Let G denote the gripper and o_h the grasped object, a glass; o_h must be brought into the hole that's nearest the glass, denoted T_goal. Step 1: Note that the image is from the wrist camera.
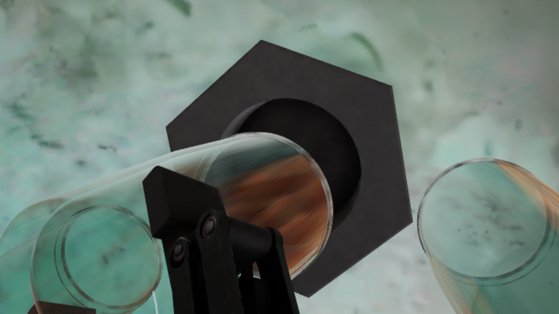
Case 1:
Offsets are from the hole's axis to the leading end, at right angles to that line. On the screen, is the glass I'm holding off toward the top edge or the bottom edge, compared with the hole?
bottom
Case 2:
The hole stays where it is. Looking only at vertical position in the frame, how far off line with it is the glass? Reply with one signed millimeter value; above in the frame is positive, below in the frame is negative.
-12.8 mm
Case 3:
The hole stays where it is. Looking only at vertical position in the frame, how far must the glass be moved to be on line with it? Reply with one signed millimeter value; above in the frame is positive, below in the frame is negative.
+12.8 mm
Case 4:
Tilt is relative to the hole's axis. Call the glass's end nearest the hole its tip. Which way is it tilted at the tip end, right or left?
right
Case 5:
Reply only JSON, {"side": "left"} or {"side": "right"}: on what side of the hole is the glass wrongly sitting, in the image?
{"side": "left"}
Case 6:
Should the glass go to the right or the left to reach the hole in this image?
The right
